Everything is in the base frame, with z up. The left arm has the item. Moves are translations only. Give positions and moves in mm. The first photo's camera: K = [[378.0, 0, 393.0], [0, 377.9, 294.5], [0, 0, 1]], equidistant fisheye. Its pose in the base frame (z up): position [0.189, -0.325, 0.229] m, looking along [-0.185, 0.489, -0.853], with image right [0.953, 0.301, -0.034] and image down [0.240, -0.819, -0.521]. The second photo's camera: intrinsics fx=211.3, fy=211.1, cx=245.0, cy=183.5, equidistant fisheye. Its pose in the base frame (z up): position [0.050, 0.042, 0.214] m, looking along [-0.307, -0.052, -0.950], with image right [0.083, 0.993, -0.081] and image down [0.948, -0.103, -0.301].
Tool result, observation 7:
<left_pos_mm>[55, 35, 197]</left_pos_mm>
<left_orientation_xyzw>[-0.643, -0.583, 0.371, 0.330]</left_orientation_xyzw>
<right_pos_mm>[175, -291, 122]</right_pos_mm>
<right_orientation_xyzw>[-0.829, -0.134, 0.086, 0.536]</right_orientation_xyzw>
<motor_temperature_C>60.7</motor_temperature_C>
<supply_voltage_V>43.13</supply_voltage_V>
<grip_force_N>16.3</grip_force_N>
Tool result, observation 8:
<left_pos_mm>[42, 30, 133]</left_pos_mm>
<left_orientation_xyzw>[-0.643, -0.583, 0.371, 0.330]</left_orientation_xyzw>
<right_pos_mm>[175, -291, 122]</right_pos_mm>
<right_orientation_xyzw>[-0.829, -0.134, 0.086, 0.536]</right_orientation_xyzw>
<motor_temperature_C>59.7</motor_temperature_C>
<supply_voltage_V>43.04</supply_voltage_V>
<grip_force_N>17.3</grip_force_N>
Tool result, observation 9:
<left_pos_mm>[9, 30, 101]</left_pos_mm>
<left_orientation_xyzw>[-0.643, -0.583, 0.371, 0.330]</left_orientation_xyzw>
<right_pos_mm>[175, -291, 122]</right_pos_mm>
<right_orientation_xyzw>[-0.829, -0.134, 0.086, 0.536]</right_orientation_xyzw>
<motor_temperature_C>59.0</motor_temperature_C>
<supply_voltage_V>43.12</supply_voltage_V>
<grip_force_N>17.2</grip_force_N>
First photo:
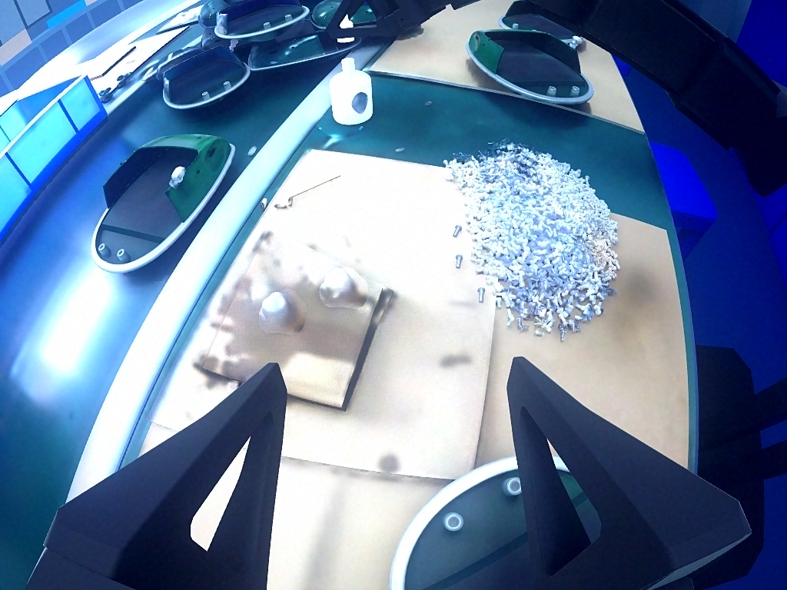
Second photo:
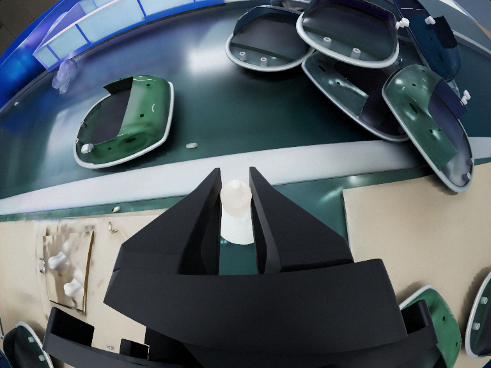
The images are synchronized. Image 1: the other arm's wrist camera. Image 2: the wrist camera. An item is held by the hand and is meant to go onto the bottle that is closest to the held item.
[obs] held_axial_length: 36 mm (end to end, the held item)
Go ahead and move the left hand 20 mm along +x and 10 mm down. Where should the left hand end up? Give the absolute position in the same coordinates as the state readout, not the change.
[29, 30, 91]
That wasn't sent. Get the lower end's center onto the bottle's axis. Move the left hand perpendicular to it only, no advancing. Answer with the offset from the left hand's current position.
[1, -2, 0]
